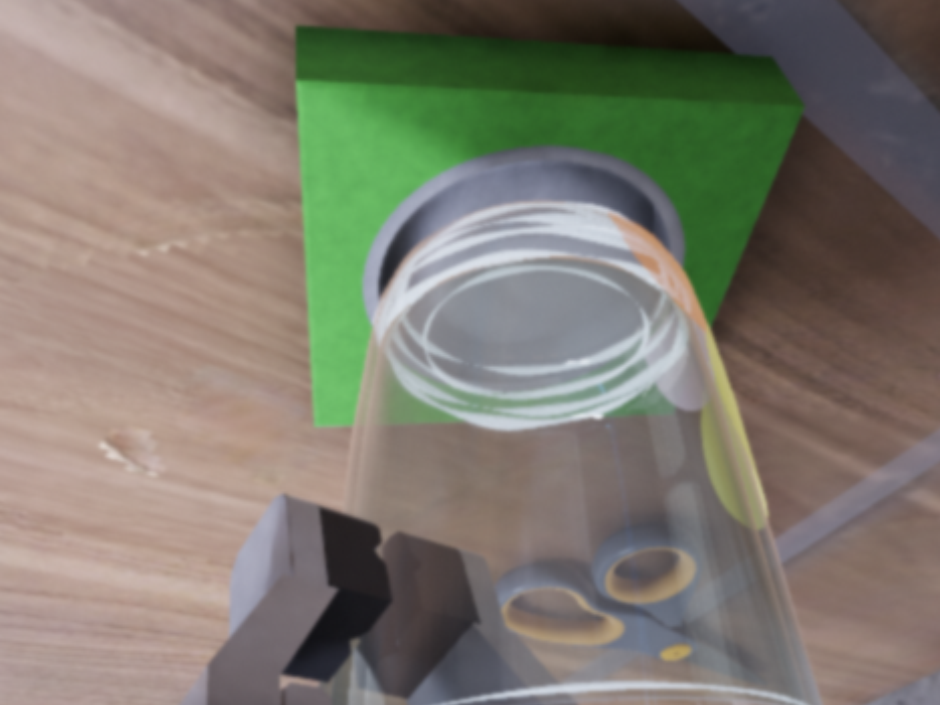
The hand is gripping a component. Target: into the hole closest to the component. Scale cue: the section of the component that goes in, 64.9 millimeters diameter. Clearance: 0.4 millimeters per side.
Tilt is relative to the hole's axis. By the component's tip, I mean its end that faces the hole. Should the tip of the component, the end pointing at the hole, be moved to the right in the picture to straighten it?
No
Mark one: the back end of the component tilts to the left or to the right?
left
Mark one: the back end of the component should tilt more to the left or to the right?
right
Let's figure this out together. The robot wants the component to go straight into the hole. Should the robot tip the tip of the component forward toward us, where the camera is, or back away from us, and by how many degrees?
Back away from us, 8 degrees.
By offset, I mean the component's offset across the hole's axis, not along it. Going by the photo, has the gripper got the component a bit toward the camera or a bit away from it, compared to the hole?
A bit toward the camera, 10.1 mm.
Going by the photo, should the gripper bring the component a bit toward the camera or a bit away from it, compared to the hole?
A bit away from the camera, 10.1 mm.
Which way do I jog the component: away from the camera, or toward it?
away
